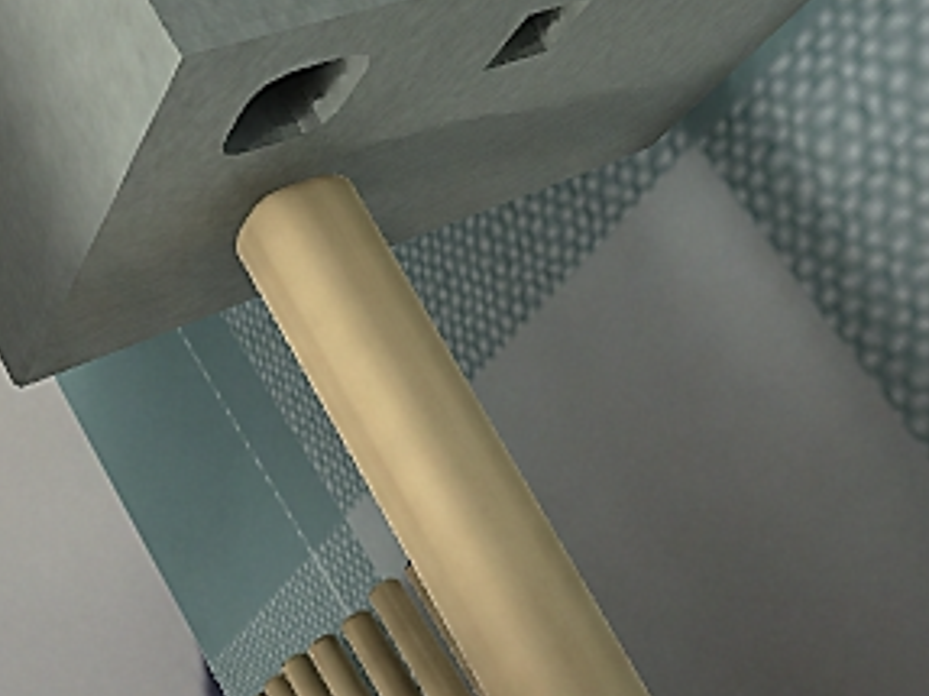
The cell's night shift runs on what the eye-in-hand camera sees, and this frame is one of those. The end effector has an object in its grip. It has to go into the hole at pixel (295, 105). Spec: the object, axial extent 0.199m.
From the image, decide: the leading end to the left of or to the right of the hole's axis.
left
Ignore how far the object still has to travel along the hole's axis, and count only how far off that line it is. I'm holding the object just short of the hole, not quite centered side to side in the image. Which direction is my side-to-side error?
Leftward.
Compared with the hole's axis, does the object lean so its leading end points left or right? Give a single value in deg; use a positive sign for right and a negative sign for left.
0
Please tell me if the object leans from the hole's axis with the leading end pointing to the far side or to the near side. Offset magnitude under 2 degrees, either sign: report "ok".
ok
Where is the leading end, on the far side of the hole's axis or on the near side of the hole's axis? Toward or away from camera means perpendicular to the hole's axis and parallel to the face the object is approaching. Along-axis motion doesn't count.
far side
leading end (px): (287, 206)
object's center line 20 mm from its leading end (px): (491, 563)
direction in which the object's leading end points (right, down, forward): [-0.48, -0.85, 0.20]
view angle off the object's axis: 72 degrees
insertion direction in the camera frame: [-0.49, -0.85, 0.19]
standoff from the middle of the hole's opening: 1.4 mm
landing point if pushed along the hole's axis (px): (273, 182)
